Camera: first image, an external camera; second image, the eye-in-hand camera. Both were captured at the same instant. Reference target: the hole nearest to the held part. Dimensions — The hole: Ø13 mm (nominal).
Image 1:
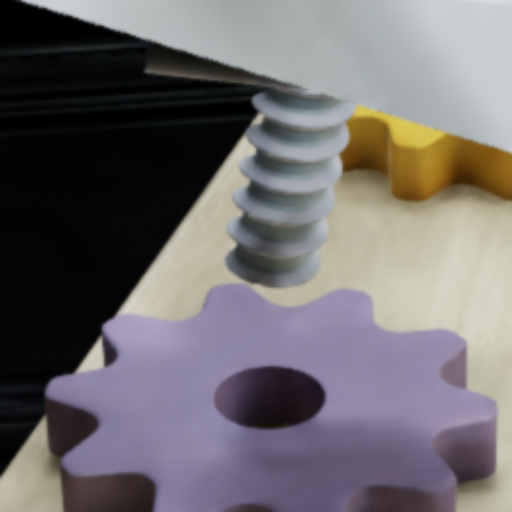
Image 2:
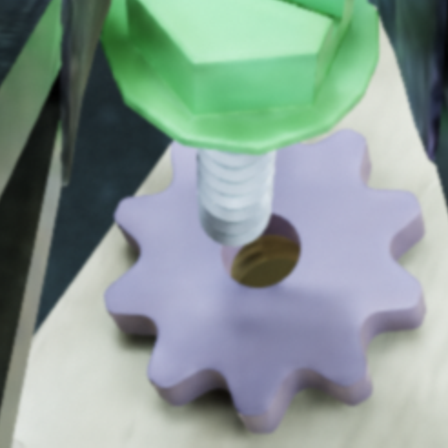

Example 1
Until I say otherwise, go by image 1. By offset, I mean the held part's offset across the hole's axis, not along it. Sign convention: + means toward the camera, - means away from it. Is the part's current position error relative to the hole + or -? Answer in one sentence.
The error is +.
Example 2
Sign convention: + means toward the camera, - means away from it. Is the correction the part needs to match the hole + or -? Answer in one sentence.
The correction is -.
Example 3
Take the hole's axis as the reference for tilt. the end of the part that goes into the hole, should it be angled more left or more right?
right
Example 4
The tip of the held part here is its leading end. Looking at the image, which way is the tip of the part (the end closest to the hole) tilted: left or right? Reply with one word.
left
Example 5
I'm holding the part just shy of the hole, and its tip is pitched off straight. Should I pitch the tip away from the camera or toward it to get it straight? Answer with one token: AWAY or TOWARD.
AWAY
